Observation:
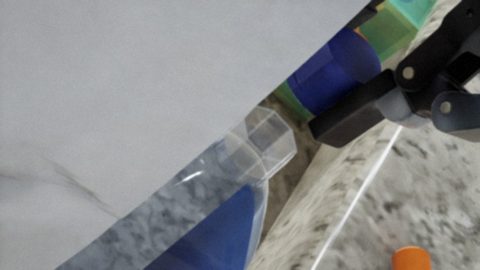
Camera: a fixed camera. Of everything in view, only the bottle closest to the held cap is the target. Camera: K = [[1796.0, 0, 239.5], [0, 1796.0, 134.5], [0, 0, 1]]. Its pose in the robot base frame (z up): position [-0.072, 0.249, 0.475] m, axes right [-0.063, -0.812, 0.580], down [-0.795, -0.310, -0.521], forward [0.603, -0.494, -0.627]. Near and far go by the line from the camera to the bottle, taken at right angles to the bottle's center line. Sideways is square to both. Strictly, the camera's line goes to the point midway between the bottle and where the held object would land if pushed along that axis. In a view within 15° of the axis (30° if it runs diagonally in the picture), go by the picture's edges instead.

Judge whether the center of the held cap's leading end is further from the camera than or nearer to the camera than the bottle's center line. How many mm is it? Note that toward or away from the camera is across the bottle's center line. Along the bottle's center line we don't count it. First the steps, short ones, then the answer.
Leading end at [316, 88], bottle at [269, 134]
Gap along the axis ≈ 26.5 mm
Pushed straight on, it lands at [273, 126]
Its miss has a component of 8.4 px further from the camera
Scale that way ≈ 1.65 px/mm
Offset = 8.4 / 1.65 = 5.1 mm
Answer: further, 5.1 mm
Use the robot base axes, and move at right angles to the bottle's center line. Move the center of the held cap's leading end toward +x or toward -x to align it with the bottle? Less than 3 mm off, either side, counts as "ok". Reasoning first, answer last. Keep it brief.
Move toward the bottom of the picture ≈ 1.2 mm, along [-0.64, -0.77, 0.00]
Move further from the camera ≈ -5.1 mm, along [0.77, -0.64, 0.00]
x: 1.2 × -0.64 + -5.1 × 0.77 = -4.7 mm
Answer: -x
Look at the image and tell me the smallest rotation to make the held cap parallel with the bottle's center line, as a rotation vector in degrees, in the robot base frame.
[-2, -2, 0]
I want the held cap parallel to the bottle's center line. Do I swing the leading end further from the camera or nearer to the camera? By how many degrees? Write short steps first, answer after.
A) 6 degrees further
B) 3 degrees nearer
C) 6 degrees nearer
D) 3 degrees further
Leading end at [316, 88]
20 mm back along its center line: [351, 57]
If it were straight, that would be at [350, 57]
The difference has a component of 1.4 px further from the camera
At about 1.59 px/mm, that's 1.4 / 1.59 = 0.9 mm
Its rear end leans asin(0.9 / 20) = 3° that way, so its leading end points nearer to the camera
Answer: D
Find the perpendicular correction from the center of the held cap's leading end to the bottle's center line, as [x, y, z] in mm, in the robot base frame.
[-4.7, 2.3, 0.0]
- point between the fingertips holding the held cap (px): [300, 94]
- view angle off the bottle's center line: 52 degrees
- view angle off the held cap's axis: 57 degrees
